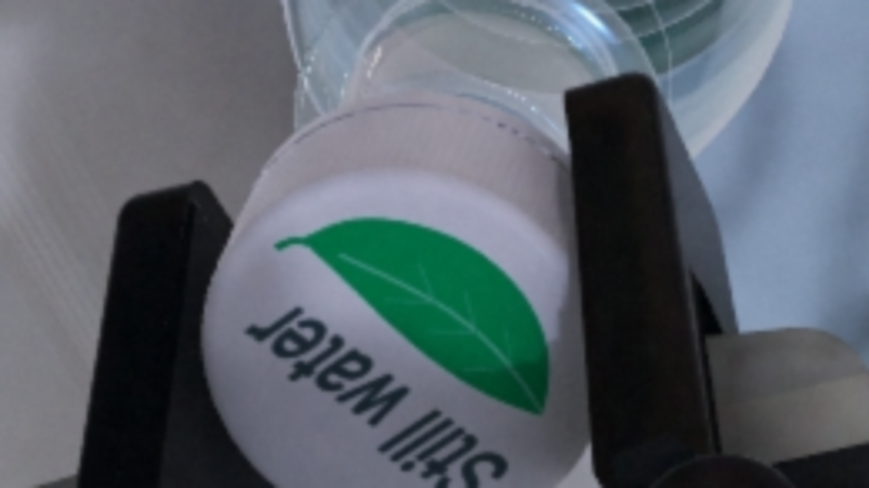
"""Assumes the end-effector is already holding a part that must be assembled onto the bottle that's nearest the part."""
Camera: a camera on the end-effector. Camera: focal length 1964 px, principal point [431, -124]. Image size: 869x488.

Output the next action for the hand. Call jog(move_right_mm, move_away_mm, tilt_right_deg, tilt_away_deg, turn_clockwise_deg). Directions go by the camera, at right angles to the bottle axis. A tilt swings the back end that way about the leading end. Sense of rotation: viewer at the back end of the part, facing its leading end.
jog(0.3, -3.9, 0, 3, 0)

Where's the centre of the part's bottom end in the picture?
[428, 273]

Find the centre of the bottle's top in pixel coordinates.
[452, 210]

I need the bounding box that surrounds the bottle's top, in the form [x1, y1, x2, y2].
[305, 72, 602, 342]

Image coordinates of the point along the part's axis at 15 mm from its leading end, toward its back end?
[400, 361]

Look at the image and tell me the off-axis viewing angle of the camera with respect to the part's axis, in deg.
28°

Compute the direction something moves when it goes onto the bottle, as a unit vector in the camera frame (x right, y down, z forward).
[0.16, -0.31, 0.94]

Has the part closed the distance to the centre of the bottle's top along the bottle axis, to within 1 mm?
no

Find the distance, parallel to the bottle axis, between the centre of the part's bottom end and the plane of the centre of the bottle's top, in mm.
4.4 mm

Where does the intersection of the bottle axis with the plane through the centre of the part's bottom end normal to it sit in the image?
[444, 235]

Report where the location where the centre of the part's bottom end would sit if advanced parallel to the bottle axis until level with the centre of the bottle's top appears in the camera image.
[436, 247]
